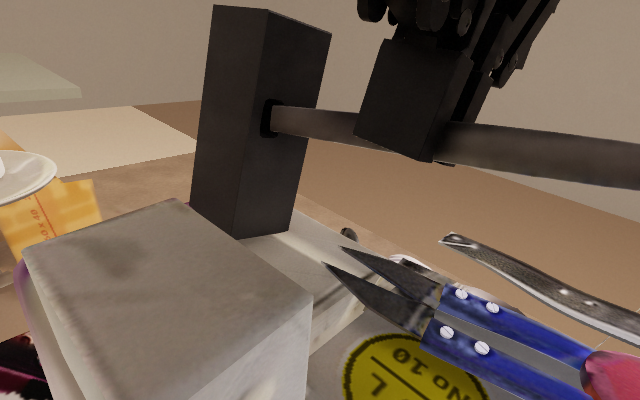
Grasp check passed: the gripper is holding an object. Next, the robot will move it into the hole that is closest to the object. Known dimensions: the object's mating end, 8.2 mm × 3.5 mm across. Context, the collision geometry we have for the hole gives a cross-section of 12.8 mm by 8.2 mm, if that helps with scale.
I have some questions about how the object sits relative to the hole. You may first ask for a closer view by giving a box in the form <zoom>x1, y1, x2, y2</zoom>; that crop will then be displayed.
<zoom>220, 40, 350, 170</zoom>
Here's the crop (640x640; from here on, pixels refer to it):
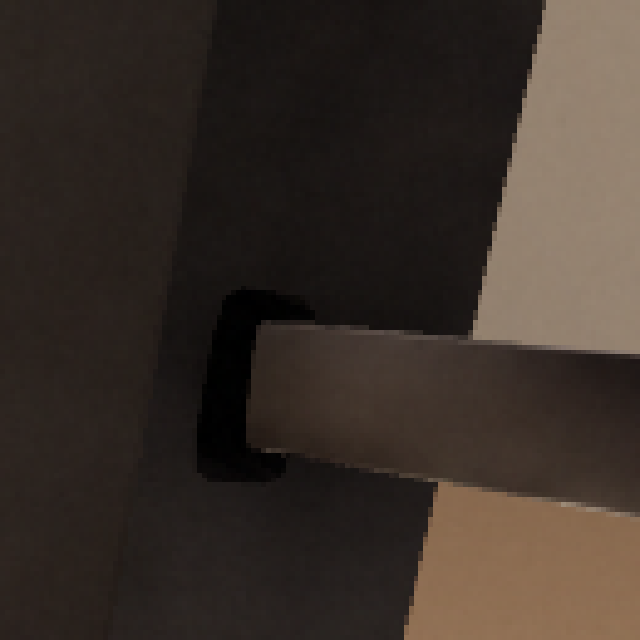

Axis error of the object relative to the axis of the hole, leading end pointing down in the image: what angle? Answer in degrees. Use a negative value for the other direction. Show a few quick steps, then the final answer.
Leading end at (265, 385)
20 mm back along its center line: (502, 418)
If it were straight, that would be at (472, 471)
The difference has a component of 60.9 px up in the image
At about 17.96 px/mm, that's 60.9 / 17.96 = 3.4 mm
Its back end leans asin(3.4 / 20) = 10° that way, so its leading end points down in the image
Answer: 10

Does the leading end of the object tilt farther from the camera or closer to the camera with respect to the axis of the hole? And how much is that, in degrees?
closer, 3°

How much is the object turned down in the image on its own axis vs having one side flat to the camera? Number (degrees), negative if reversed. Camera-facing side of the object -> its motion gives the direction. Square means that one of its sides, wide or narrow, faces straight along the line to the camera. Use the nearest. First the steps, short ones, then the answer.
Across its leading end, its midline runs from (258, 449) to (272, 320)
Square to the camera, that would run from (258, 449) to (271, 320)
So it's rolled about 0°
Answer: 0

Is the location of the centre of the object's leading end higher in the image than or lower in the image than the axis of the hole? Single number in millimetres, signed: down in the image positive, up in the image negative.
-0.5

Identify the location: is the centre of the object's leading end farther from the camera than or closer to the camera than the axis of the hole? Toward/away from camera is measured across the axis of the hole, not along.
closer

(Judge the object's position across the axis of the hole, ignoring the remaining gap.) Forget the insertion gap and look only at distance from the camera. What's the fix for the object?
Move it away from the camera.

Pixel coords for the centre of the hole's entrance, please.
(255, 389)

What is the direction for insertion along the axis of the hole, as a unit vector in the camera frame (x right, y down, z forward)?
[-0.67, -0.39, 0.64]

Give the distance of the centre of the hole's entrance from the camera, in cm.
12.2 cm

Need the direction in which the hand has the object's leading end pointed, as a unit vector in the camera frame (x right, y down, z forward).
[-0.75, -0.23, 0.62]

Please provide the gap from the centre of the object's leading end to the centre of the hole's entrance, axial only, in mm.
4.7 mm

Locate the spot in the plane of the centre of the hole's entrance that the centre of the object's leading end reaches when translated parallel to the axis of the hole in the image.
(223, 368)

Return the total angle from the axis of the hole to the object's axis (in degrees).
10°
